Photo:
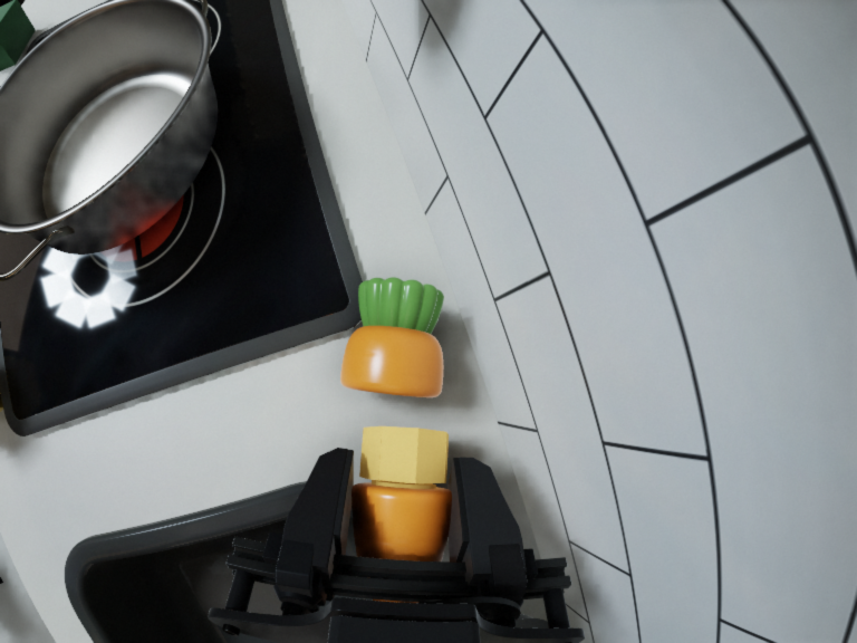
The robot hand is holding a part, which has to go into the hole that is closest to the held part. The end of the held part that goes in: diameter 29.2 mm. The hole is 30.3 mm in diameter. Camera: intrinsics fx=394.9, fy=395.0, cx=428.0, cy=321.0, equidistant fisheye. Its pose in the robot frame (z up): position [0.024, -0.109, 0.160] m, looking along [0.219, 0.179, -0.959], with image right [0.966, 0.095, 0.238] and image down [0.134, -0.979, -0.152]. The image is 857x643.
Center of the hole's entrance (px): (390, 392)
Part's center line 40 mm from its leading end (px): (400, 541)
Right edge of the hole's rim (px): (432, 397)
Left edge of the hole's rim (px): (347, 387)
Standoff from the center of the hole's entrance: 13 mm
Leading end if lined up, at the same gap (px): (386, 429)
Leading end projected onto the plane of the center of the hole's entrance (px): (410, 395)
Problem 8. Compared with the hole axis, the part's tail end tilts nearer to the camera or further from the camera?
Nearer
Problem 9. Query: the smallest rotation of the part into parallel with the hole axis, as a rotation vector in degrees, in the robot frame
[12, 0, 0]
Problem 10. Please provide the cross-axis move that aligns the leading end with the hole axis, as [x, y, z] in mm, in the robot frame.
[-7.2, 0.0, -2.1]
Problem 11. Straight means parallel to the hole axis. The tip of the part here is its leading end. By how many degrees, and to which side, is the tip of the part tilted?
2° to the left
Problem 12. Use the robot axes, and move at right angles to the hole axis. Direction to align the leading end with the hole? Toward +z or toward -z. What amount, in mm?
Unclear from this view: somewhere between 4 mm -z and 8 mm +z. A closer look or another angle would help.
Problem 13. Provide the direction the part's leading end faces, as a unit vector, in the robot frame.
[0.01, 0.98, -0.19]
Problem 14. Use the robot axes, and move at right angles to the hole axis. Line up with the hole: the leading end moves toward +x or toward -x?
-x
